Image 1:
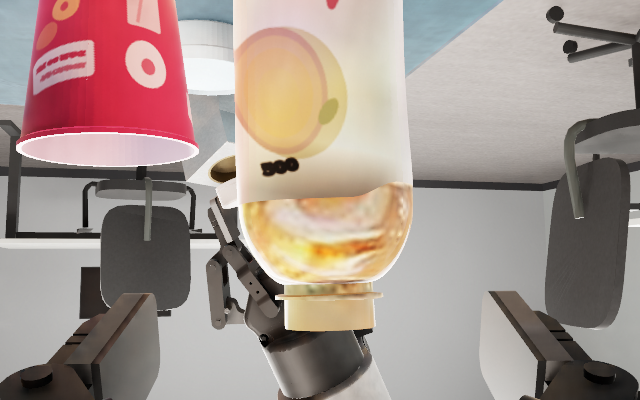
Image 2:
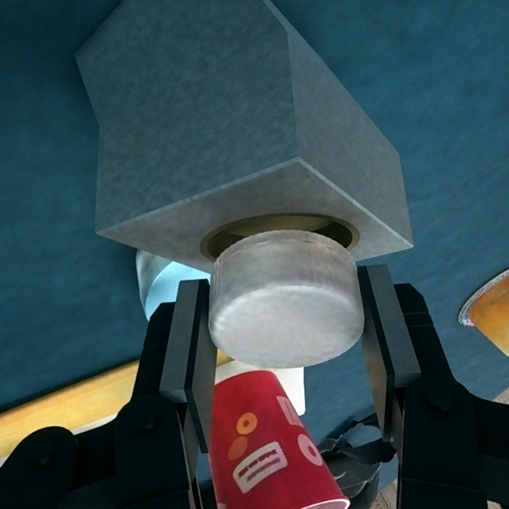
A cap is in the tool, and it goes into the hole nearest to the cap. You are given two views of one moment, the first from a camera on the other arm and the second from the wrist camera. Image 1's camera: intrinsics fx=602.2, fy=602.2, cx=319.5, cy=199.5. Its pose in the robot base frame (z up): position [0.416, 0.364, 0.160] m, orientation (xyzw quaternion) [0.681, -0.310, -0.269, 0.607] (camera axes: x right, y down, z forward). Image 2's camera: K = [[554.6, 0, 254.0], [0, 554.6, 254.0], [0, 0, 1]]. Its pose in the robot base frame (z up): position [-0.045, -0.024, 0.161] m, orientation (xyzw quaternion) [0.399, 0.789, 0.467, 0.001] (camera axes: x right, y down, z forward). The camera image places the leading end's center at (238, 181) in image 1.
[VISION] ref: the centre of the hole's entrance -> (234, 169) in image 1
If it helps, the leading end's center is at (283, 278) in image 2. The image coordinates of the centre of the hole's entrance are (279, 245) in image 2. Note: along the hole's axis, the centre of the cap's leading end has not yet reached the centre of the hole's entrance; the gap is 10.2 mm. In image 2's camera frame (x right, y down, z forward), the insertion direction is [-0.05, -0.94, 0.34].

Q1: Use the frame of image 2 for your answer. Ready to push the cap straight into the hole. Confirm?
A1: No. Tilt the cap's rear end 20.5° farther from the camera, pivoting on its leading end. Shift the cap 2.3 mm farther from the camera. Then push it straight in.
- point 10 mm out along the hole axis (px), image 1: (237, 179)
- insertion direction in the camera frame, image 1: [-0.28, -0.85, 0.44]
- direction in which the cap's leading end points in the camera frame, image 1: [-0.36, -0.93, 0.10]
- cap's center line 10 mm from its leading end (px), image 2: (285, 309)
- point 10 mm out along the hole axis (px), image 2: (282, 280)
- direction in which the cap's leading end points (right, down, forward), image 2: [-0.02, -0.77, 0.64]
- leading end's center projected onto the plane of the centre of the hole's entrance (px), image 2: (280, 242)
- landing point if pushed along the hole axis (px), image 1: (235, 170)
